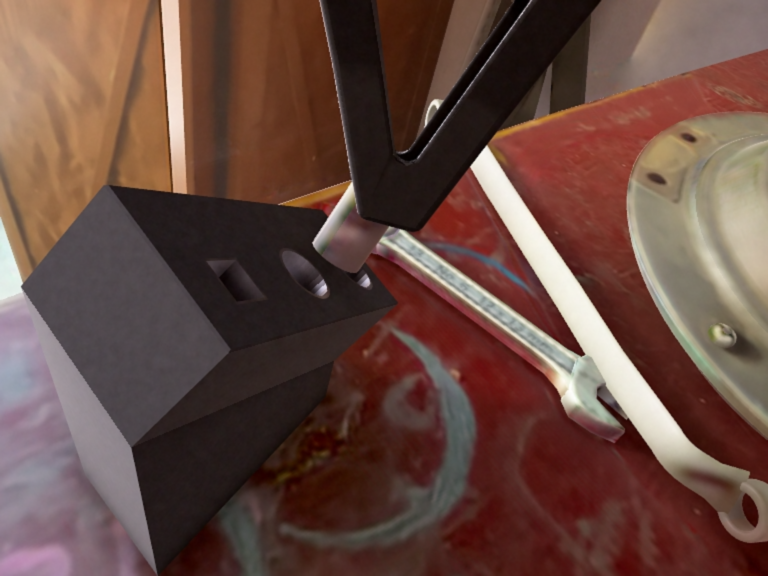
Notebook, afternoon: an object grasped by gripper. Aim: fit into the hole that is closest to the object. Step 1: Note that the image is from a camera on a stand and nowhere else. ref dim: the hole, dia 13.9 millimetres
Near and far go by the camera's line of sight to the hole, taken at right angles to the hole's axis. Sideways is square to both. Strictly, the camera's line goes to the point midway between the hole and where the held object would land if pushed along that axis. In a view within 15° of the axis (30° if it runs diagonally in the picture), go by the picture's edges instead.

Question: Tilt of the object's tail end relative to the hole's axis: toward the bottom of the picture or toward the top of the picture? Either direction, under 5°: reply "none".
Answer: up

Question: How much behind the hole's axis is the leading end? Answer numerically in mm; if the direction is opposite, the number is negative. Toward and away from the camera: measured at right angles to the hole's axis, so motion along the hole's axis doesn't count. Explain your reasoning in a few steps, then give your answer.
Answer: Leading end at (335, 256), hole at (305, 272)
Gap along the axis ≈ 5.8 mm
Pushed straight in, it lands at (319, 272)
Its miss has a component of 11.0 px away from the viewer
Scale that way ≈ 1.52 px/mm
Offset = 11.0 / 1.52 = 7.2 mm
=> 7.2

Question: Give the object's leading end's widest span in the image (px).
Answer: 54

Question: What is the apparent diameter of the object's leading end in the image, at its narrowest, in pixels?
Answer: 16

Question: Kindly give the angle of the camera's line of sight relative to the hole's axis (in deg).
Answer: 68

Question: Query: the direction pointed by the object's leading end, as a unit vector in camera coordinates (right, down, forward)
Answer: [-0.56, 0.77, 0.30]

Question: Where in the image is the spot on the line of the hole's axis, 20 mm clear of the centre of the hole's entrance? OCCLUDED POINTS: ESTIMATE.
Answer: (364, 215)

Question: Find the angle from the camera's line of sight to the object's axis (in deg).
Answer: 72

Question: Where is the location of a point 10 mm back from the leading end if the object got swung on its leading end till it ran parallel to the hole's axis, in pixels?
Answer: (363, 229)
